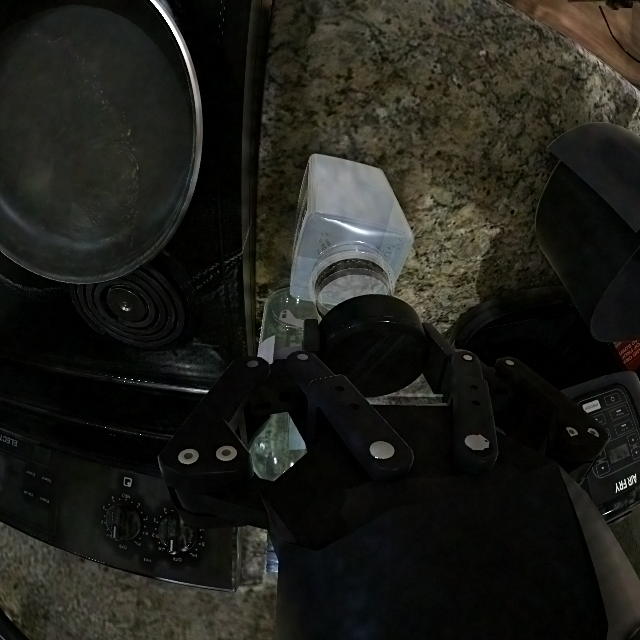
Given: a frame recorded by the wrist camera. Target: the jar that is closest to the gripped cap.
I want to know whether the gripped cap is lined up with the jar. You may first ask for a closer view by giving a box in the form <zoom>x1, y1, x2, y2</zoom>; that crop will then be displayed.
<zoom>260, 180, 480, 400</zoom>
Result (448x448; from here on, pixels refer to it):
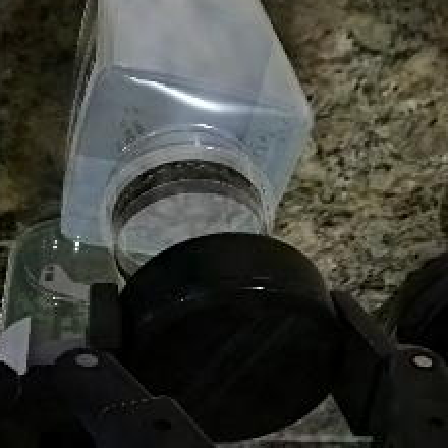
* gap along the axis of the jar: 3.40 cm
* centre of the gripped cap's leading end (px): [222, 318]
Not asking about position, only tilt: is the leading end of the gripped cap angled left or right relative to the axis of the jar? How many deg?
1° left
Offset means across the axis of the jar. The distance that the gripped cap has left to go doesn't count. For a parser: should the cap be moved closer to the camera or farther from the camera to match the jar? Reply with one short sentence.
It should be moved farther from the camera.
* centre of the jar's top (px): [192, 253]
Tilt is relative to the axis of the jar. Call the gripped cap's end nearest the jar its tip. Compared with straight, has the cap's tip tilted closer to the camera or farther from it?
Farther from the camera.
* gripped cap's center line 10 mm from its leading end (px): [227, 347]
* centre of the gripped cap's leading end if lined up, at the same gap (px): [203, 343]
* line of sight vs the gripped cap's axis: 44°
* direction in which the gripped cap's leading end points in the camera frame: [-0.01, -0.65, 0.76]
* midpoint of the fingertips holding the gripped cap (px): [218, 315]
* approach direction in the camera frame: [-0.01, -0.72, 0.69]
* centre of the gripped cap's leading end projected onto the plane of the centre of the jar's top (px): [208, 228]
